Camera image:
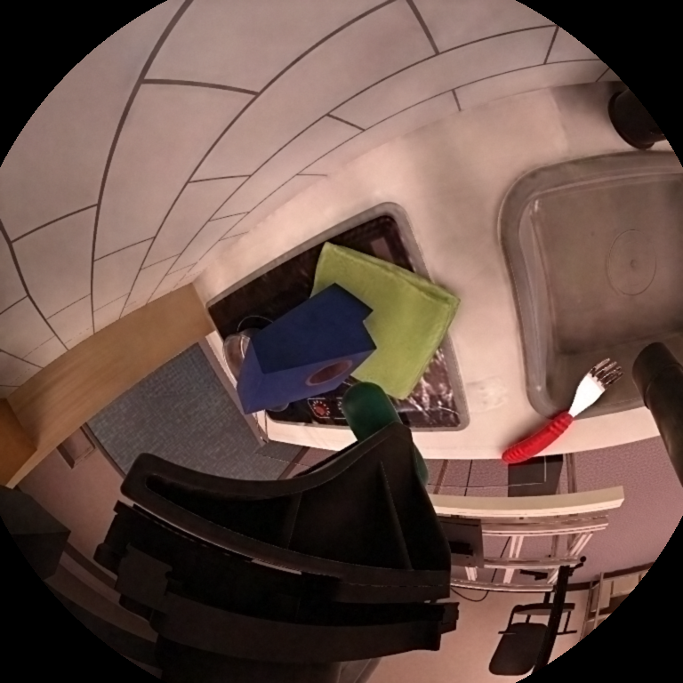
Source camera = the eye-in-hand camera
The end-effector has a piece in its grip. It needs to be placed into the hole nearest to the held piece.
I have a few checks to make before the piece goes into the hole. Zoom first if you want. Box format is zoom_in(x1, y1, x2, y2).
zoom_in(290, 320, 440, 470)
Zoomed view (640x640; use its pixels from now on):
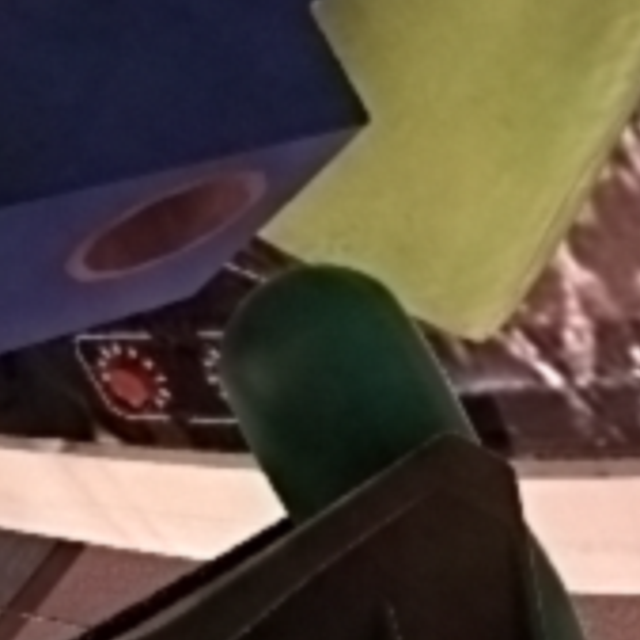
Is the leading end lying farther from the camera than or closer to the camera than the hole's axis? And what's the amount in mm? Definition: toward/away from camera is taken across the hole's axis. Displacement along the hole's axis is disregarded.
14 mm closer
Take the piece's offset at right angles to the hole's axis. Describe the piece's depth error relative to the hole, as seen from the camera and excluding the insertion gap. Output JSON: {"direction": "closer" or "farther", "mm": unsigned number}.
{"direction": "closer", "mm": 14}
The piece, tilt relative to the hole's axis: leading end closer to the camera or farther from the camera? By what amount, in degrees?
3 deg closer
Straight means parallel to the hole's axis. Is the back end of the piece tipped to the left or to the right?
right
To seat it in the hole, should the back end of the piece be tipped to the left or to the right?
left
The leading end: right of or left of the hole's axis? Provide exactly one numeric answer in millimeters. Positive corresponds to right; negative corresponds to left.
10
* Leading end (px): (271, 277)
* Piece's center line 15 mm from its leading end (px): (326, 378)
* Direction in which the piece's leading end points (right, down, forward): [-0.46, -0.83, 0.32]
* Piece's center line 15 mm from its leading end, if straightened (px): (323, 379)
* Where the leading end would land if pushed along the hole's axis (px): (217, 170)
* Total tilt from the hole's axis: 3 deg
